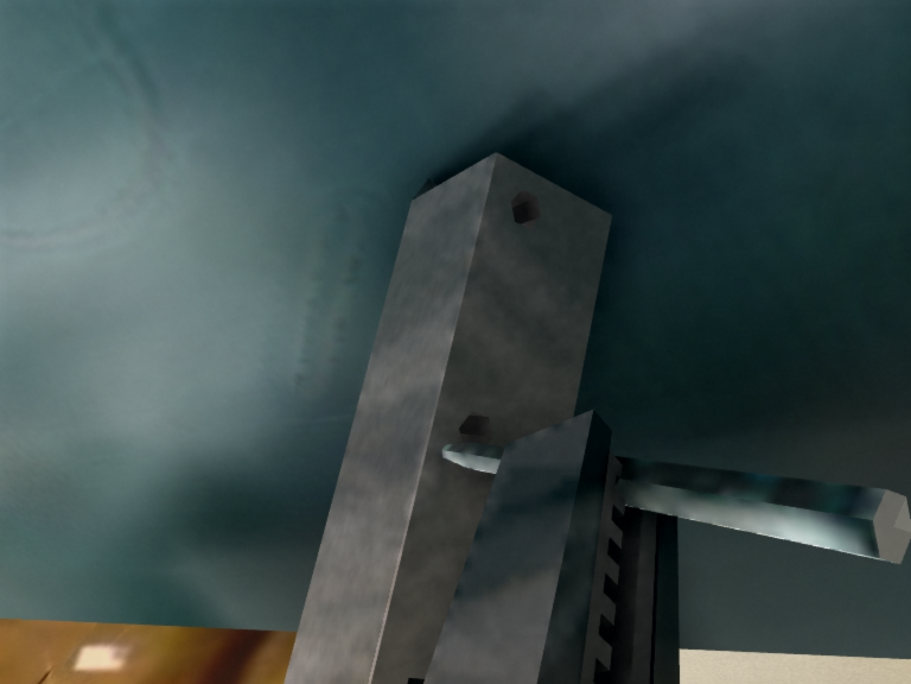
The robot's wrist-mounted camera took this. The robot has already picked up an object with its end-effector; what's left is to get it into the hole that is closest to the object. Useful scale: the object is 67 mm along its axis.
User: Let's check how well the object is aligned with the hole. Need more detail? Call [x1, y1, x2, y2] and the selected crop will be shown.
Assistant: [370, 330, 570, 530]
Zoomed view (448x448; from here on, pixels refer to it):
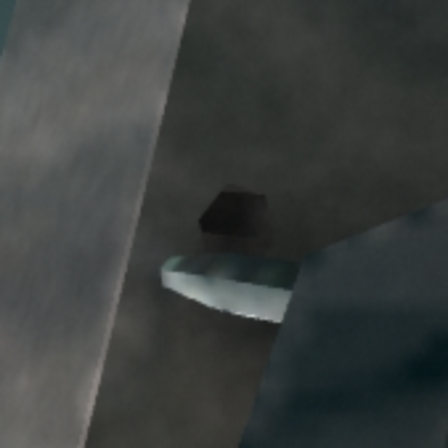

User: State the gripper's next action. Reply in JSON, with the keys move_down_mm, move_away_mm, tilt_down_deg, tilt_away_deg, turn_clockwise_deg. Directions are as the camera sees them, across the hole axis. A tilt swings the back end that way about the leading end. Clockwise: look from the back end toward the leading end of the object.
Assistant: {"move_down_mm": -3.8, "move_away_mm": 6.1, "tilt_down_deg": 0, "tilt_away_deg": 0, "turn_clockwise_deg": 0}

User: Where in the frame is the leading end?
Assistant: (173, 273)

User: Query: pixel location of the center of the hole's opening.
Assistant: (237, 230)

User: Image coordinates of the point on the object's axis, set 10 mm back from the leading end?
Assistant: (246, 285)

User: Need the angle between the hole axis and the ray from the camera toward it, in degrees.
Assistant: 32°

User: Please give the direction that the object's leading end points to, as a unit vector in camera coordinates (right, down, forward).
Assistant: [-0.51, 0.07, 0.86]

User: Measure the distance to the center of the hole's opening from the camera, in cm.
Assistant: 11.1 cm

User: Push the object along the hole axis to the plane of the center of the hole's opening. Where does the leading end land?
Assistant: (162, 271)
